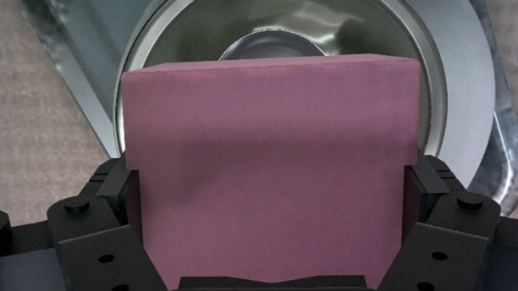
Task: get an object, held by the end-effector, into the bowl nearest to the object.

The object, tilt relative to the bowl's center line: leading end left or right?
Right
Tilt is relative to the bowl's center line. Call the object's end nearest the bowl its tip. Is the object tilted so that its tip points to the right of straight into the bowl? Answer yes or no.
yes
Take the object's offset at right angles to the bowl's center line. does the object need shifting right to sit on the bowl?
yes
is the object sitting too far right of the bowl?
no
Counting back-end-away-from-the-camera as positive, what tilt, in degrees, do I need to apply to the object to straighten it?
11 degrees
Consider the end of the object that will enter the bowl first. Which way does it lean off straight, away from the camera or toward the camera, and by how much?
Away from the camera, 11°
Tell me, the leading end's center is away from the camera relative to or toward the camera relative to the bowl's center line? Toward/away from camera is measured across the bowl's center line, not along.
Toward
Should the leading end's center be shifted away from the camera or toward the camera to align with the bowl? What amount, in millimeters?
Away, 2.9 mm
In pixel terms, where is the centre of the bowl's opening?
[285, 126]
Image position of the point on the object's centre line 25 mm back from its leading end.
[269, 178]
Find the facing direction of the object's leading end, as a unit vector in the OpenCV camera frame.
[0.00, -0.20, 0.98]
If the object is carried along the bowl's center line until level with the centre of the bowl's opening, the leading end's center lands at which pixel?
[261, 127]
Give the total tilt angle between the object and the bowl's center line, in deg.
11 degrees
